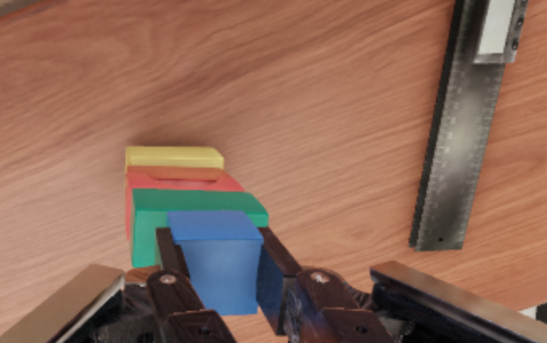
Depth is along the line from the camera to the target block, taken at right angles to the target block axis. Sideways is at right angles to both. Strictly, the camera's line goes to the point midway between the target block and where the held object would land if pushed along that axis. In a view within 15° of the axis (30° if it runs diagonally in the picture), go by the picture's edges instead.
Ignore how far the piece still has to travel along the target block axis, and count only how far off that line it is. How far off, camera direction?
8.0 mm too close to the camera.
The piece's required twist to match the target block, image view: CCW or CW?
CW
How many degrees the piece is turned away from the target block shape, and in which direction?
3° counterclockwise
